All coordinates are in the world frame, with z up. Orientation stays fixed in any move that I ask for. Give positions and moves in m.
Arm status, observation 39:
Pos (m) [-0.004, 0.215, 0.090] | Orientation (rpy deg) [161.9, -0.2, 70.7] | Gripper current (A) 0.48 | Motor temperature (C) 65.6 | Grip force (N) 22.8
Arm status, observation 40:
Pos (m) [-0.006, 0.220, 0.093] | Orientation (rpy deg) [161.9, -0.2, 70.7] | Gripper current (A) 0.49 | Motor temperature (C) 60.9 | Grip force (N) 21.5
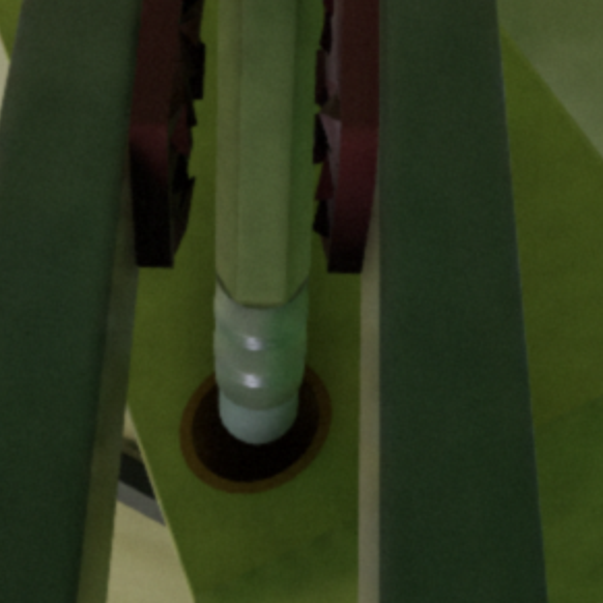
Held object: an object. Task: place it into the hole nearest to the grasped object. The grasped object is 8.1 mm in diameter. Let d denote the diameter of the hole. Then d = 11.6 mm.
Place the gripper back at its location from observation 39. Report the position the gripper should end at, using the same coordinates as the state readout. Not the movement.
[-0.004, 0.215, 0.090]
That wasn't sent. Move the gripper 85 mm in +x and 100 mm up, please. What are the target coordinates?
[0.079, 0.220, 0.193]
